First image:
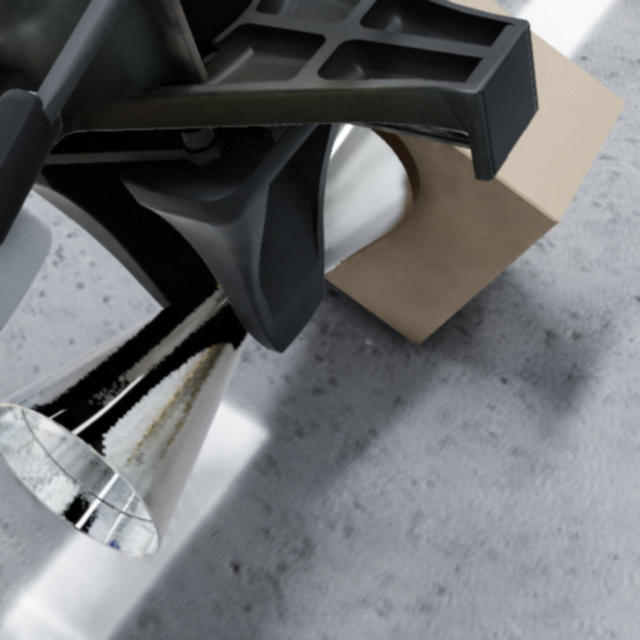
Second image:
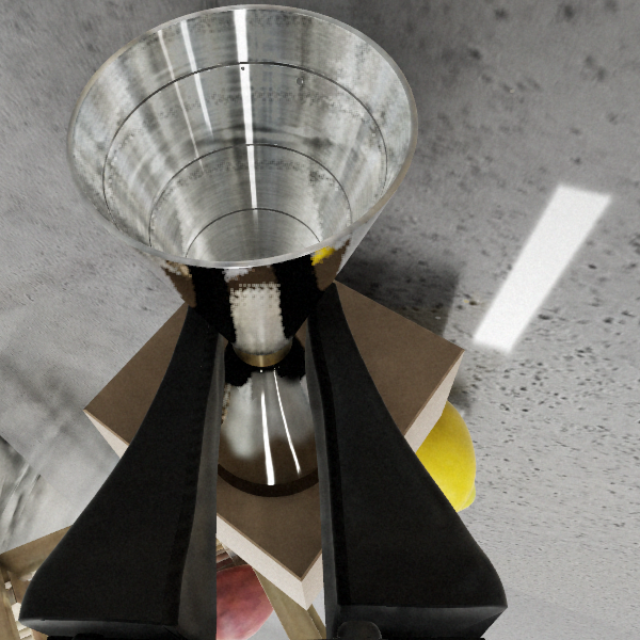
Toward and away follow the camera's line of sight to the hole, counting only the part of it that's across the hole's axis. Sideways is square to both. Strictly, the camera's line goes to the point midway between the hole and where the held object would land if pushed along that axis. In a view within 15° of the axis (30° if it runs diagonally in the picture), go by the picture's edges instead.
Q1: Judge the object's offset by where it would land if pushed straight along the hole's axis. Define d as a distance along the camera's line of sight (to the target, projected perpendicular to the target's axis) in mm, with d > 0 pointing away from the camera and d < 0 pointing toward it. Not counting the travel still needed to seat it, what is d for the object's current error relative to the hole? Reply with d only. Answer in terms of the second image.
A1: 2.1

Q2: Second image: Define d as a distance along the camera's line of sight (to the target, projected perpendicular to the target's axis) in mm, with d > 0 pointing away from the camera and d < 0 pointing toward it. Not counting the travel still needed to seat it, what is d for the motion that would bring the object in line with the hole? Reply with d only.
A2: -2.1

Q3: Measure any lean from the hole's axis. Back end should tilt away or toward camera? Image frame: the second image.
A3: away

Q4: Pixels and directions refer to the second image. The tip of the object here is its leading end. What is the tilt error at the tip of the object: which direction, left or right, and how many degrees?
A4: Left, 2°

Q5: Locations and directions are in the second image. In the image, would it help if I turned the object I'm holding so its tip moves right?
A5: Yes
